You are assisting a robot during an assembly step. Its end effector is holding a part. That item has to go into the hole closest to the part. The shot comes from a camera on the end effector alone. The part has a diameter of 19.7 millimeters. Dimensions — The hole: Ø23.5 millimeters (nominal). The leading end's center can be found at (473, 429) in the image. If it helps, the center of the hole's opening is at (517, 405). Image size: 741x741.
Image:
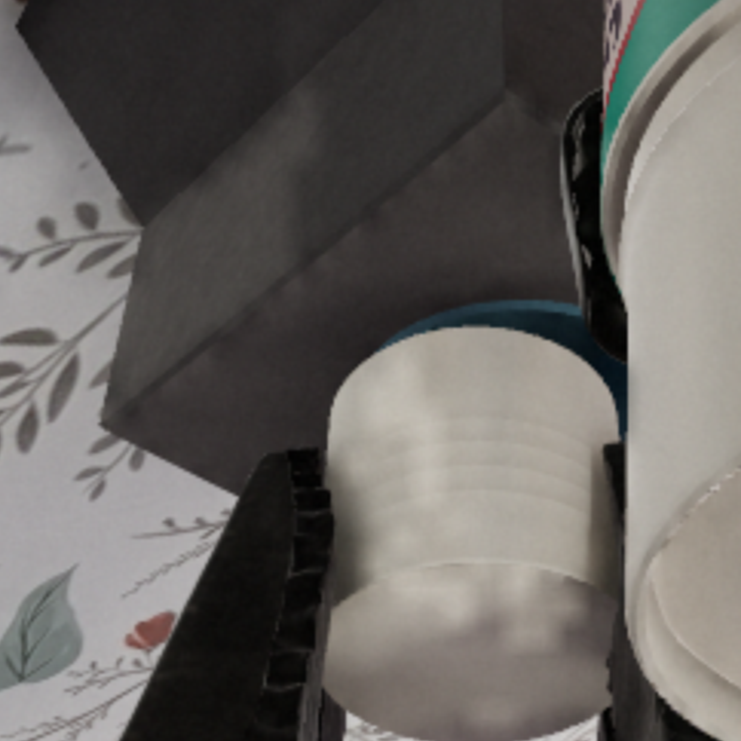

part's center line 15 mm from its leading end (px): (476, 595)
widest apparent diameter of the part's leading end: 286 px
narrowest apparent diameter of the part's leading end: 195 px
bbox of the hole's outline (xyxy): [369, 310, 665, 486]
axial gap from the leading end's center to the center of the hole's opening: 11.4 mm
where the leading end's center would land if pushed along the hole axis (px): (473, 308)

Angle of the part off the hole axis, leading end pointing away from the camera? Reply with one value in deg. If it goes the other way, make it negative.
+7.7

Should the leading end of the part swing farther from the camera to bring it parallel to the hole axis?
no

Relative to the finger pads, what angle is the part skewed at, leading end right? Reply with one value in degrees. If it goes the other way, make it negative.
+0.7

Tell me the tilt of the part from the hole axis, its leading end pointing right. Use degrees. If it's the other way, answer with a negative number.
-0.8

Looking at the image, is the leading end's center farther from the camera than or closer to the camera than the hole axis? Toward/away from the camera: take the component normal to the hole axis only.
closer

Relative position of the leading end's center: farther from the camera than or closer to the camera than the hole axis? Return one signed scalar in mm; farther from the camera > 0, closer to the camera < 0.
-12.0
